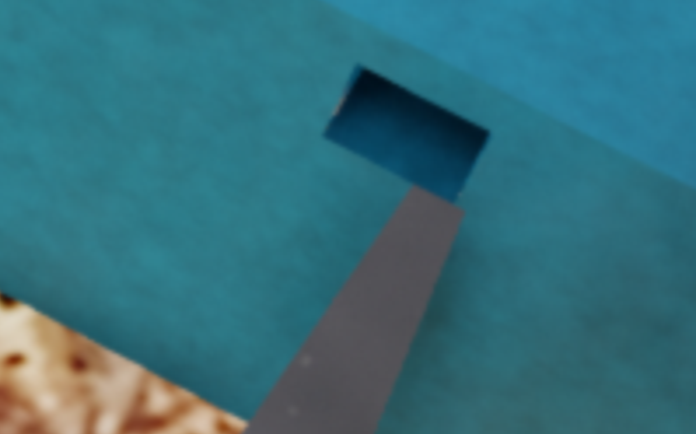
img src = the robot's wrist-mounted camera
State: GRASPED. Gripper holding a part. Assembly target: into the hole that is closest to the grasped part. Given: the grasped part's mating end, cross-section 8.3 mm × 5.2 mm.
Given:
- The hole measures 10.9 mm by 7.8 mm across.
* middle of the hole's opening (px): (405,135)
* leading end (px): (427,219)
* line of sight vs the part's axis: 49°
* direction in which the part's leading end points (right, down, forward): [0.45, -0.71, 0.55]
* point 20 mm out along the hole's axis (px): (307,315)
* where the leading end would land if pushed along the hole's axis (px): (458,159)
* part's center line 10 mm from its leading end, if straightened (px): (380,313)
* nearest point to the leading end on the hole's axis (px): (373,194)
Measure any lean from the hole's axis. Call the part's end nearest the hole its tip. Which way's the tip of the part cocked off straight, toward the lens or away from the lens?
Toward
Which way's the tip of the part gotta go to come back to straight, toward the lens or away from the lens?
Away
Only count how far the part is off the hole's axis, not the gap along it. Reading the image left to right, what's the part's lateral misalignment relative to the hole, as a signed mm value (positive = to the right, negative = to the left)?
+4.2 mm
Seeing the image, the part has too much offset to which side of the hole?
The right
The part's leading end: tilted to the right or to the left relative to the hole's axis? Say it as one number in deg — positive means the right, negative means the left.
+1
